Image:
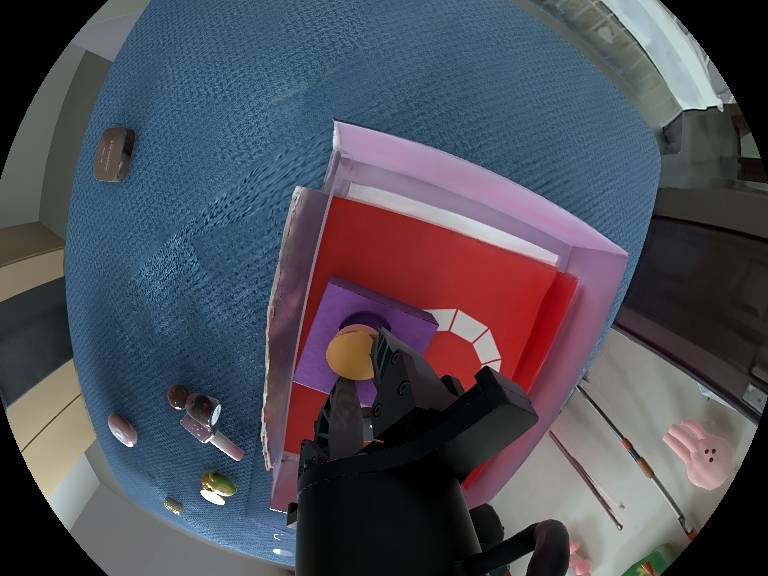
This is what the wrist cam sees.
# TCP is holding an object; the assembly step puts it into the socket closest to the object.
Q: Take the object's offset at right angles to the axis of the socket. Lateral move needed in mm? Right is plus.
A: 4.4 mm
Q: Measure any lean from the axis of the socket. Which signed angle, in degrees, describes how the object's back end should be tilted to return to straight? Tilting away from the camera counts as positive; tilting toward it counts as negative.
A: -9°
